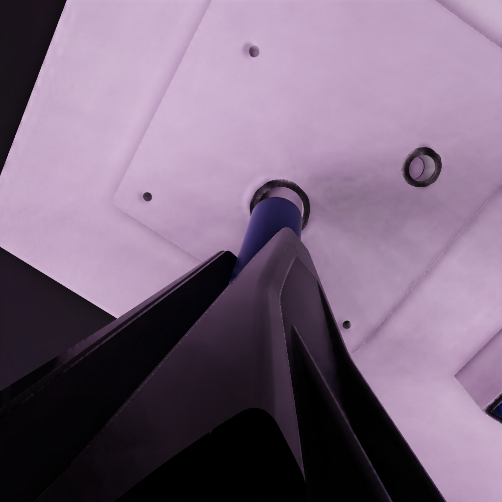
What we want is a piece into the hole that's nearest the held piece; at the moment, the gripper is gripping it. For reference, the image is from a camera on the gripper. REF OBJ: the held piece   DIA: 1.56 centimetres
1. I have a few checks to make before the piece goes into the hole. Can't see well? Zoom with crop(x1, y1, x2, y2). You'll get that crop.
crop(230, 150, 340, 260)
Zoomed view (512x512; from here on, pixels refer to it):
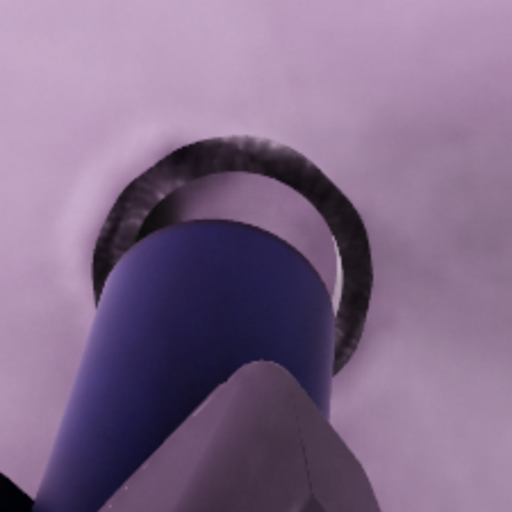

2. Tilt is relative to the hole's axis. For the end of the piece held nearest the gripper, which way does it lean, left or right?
left

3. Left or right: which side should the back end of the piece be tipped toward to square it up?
Right

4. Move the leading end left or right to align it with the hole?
right

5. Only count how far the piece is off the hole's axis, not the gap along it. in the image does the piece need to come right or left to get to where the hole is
right

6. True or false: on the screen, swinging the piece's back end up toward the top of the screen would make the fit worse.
False

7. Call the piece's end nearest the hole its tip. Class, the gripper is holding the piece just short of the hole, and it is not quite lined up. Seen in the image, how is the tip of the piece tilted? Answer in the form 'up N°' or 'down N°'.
up 20.8°

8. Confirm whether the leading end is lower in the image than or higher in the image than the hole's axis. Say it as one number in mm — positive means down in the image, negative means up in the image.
0.2

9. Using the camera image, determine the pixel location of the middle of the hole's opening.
(232, 282)

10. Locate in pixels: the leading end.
(216, 323)

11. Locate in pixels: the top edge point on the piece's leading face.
(214, 215)

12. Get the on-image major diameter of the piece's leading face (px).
236 px

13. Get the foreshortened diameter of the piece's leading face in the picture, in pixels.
205 px

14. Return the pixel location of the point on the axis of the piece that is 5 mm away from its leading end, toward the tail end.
(208, 362)

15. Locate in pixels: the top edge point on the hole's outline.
(235, 170)

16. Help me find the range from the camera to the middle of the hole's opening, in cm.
11.7 cm

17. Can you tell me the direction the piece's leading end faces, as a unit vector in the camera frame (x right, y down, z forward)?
[0.16, -0.58, 0.80]

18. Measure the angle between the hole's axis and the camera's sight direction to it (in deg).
7.7°

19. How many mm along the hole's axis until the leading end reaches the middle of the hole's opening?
Hard to tell from nearly end-on: probably 10 to 23 mm. A side view would settle it.

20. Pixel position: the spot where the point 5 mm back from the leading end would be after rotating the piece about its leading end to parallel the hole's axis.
(214, 336)

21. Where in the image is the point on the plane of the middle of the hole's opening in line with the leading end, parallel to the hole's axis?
(221, 285)
